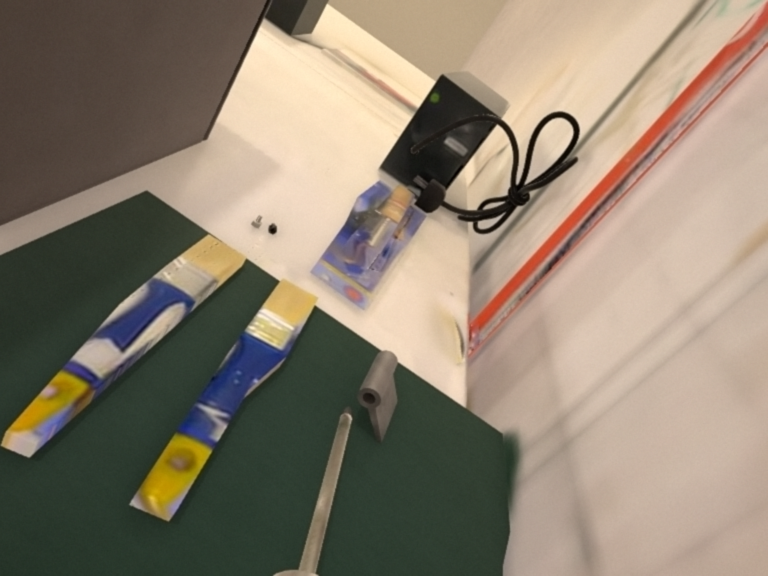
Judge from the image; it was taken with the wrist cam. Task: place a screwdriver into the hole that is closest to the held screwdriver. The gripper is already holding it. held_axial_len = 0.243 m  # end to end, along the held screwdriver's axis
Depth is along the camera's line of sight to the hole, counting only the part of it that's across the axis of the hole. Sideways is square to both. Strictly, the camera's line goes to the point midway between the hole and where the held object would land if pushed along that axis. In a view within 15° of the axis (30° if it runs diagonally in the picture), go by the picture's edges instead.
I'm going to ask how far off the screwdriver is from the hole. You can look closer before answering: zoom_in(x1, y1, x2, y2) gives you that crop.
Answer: zoom_in(330, 340, 430, 440)
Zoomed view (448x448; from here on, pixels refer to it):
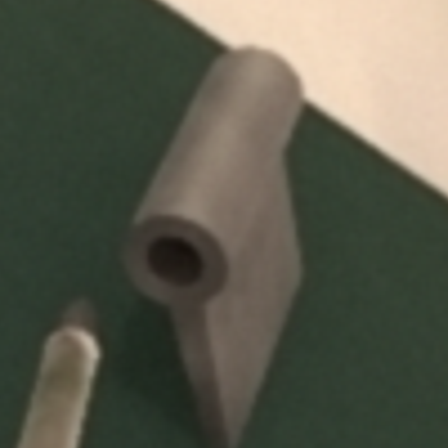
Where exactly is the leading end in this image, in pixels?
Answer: [83, 304]
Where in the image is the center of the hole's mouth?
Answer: [175, 261]
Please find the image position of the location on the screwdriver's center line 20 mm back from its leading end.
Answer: [61, 399]
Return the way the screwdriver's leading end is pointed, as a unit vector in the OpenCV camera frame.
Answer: [0.06, -0.33, 0.94]
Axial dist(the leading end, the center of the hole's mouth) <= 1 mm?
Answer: No
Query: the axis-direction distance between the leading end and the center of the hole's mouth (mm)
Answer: 18 mm
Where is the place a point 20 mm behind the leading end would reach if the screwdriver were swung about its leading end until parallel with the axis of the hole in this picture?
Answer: [30, 407]
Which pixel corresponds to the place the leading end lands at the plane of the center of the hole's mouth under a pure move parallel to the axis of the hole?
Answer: [124, 224]
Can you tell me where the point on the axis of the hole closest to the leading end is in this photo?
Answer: [136, 343]
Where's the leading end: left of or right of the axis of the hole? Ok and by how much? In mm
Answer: Left, 8 mm
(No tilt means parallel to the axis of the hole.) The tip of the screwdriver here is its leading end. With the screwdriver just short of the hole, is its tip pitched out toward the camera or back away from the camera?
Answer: Back away from the camera
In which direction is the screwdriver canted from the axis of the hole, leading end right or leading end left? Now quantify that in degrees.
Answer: Left, 8 degrees
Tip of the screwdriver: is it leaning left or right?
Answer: Left.
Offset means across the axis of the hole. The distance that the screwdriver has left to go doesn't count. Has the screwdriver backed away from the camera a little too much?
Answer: No
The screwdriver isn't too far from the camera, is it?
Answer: No, it isn't.
